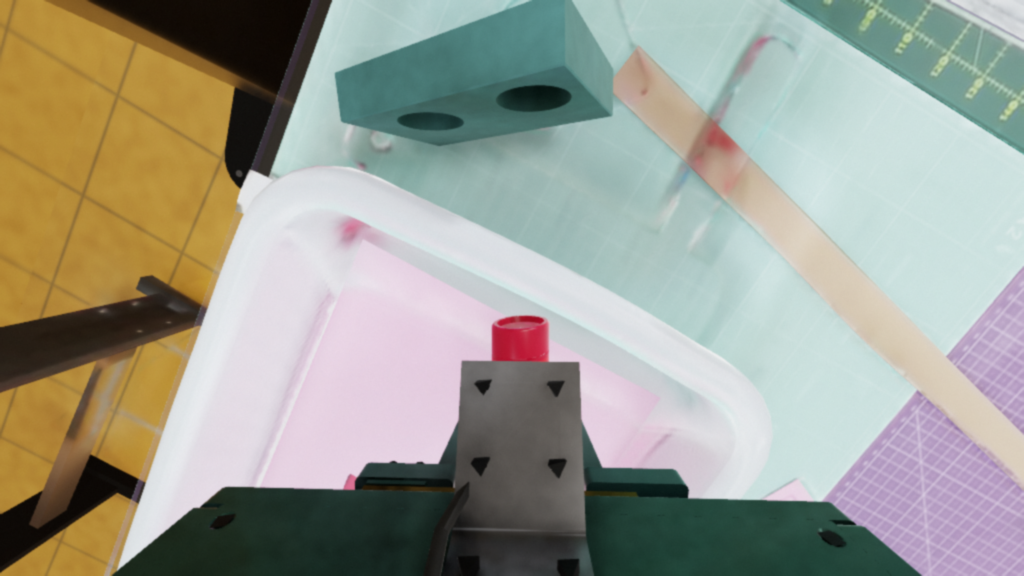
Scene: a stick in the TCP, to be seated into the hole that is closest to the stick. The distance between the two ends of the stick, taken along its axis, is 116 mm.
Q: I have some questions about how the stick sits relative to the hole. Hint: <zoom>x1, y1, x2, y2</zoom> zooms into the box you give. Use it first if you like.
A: <zoom>320, 20, 700, 400</zoom>
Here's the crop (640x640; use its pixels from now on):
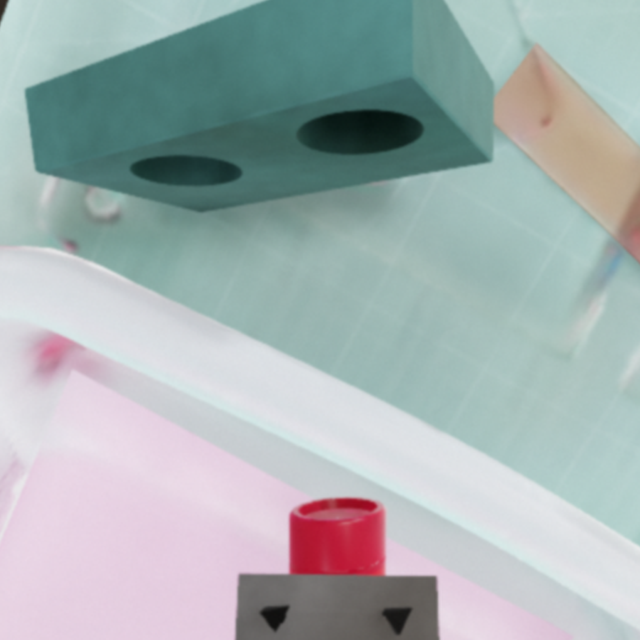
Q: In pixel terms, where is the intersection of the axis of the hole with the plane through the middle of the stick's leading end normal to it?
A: [370, 515]
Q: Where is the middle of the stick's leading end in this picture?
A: [337, 507]
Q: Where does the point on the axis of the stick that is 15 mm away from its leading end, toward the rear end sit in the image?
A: [340, 558]
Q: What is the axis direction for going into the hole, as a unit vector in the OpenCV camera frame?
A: [-0.04, -0.98, -0.20]
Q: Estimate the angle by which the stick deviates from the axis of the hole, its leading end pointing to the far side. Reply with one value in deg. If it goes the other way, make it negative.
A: +4
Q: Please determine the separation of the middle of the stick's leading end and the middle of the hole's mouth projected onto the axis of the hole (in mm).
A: 93.5 mm
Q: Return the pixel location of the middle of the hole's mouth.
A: [360, 134]
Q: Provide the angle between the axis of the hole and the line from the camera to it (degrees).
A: 73°
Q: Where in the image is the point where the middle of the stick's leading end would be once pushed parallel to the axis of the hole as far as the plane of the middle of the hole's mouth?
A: [323, 147]
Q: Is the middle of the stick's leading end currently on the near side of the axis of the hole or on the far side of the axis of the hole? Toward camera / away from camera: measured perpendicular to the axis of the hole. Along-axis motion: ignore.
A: Far side
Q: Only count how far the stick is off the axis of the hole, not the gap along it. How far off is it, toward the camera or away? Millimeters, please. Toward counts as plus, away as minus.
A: -7.9 mm
